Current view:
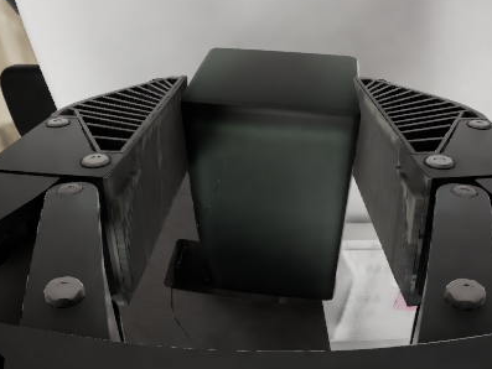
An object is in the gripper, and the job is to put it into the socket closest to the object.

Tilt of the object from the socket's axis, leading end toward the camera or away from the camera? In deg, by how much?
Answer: 18° away

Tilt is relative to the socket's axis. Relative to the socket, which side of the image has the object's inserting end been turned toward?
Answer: Right

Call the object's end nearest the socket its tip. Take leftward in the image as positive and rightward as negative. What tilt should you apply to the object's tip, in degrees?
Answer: 8°

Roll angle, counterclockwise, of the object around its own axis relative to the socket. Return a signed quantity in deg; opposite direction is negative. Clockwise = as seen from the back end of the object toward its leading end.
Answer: -7

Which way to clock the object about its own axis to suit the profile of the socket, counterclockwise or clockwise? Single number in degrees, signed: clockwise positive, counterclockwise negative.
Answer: -7

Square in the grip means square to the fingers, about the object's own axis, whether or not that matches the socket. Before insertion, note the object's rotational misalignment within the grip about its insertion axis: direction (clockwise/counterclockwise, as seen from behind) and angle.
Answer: Clockwise, 8°

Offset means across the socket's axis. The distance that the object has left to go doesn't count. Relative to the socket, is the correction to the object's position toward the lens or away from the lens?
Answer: Away from the lens
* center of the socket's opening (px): [230, 270]
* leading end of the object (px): [275, 263]
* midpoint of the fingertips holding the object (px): [268, 116]
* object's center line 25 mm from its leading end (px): [276, 223]
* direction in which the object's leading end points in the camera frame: [-0.01, 0.86, 0.52]
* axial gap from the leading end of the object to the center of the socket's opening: 9 mm
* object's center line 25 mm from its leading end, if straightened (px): [287, 211]
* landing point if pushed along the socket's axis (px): [272, 281]
